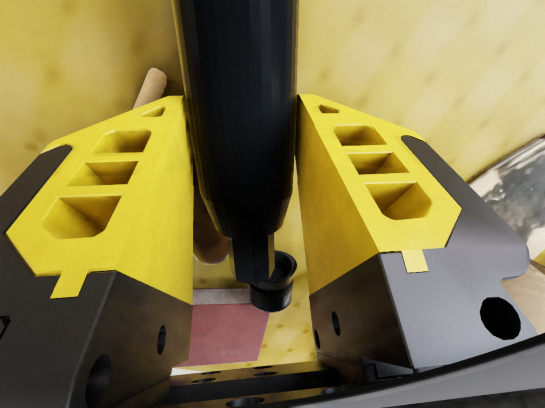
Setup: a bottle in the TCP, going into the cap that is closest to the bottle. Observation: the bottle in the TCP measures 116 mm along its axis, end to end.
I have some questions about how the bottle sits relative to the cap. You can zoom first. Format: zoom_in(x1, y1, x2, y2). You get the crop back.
zoom_in(80, 108, 380, 408)
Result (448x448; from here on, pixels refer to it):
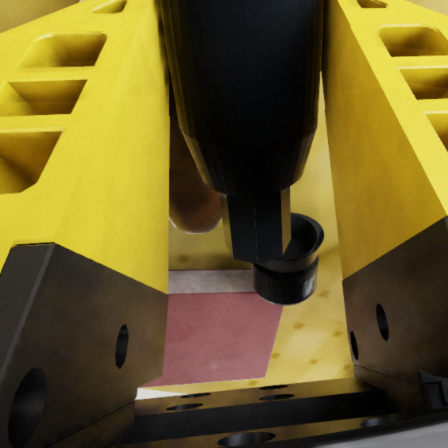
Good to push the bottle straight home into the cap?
No. Swing the bottle's rear end 4.4° nearer to the camera, pivoting on its leading end. Shift the bottle 9 mm to the right and 18 mm further from the camera. Then push it straight in.
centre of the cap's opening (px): (286, 235)
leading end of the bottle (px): (258, 241)
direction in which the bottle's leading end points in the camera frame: [0.01, 0.89, 0.45]
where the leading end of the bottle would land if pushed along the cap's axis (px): (259, 276)
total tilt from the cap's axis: 4.6°
